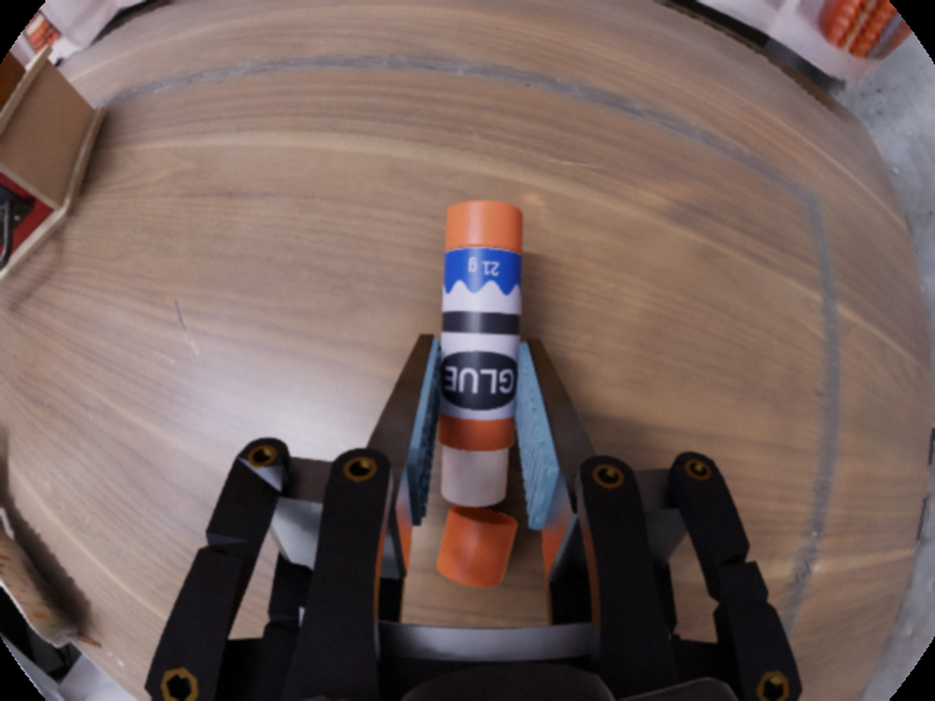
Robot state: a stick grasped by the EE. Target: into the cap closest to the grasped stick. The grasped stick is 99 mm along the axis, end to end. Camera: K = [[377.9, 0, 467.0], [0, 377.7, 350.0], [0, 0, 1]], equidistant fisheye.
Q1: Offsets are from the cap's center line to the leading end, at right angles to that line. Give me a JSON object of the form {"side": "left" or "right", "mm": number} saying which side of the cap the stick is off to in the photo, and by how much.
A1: {"side": "left", "mm": 6}
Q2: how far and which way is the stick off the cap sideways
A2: 6 mm left
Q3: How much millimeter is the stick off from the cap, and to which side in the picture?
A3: 6 mm to the left
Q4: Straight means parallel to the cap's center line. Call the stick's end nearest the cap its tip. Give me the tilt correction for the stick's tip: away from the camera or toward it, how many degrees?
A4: Toward the camera, 16°
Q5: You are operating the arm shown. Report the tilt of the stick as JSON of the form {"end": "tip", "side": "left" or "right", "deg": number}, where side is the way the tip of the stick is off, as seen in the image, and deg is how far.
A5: {"end": "tip", "side": "right", "deg": 9}
